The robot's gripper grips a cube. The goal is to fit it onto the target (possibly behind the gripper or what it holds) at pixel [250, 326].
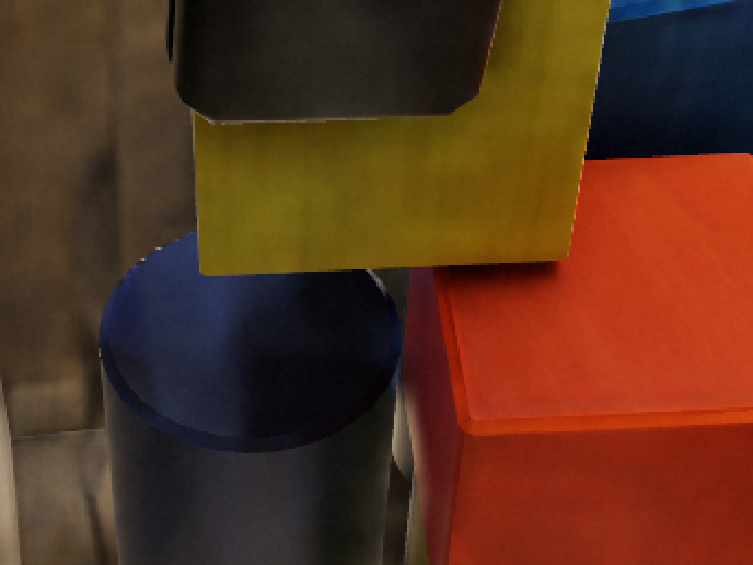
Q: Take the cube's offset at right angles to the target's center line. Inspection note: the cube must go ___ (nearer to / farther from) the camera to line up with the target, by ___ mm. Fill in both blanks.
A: Farther from, 3.2 mm
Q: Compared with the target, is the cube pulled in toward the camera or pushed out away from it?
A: Pulled in
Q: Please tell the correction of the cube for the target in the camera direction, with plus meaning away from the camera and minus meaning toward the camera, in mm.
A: +3.2 mm
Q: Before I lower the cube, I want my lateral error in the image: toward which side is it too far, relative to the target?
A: The right.
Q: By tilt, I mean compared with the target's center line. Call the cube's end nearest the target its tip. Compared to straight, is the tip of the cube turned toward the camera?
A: Yes
